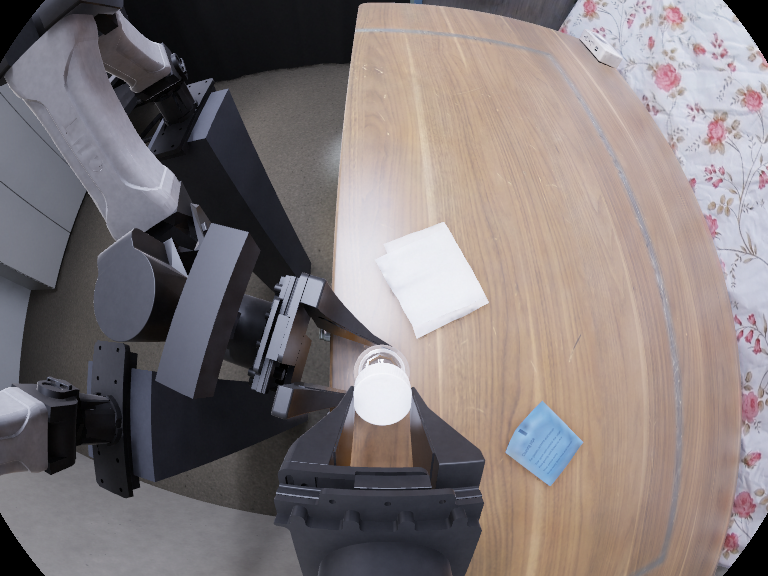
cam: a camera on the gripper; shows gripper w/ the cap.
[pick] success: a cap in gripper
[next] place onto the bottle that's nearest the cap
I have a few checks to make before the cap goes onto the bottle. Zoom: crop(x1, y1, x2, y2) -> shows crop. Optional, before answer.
crop(310, 340, 440, 470)
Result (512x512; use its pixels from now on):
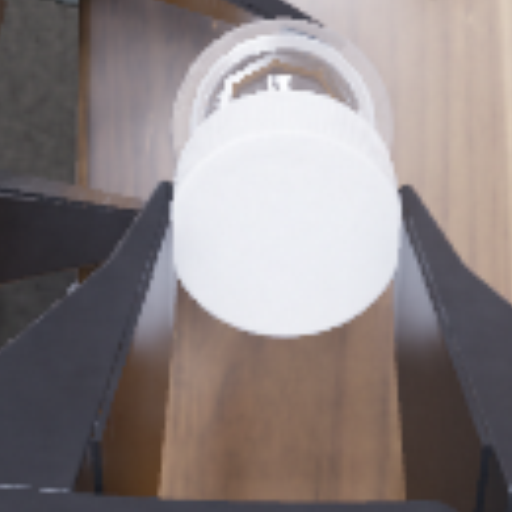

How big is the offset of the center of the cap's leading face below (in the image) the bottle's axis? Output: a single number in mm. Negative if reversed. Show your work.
Leading end at [285, 191], bottle at [283, 121]
Gap along the axis ≈ 21.7 mm
Pushed straight on, it lands at [283, 189]
Its miss has a component of 68.1 px toward the bottom of the picture
Scale that way ≈ 5.3 px/mm
Offset = 68.1 / 5.3 = 12.8 mm
=> +12.8

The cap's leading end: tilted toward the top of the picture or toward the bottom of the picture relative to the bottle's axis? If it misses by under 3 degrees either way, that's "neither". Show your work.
Leading end at [285, 191]
10 mm back along its center line: [285, 216]
If it were straight, that would be at [285, 191]
The difference has a component of 25.4 px toward the bottom of the picture
At about 6.14 px/mm, that's 25.4 / 6.14 = 4.1 mm
Its tail end leans asin(4.1 / 10) = 24° that way, so its leading end points toward the top of the picture
=> up
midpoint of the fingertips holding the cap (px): [291, 216]
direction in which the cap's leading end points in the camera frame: [-0.01, -0.11, 0.99]
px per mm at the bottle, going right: 5.4
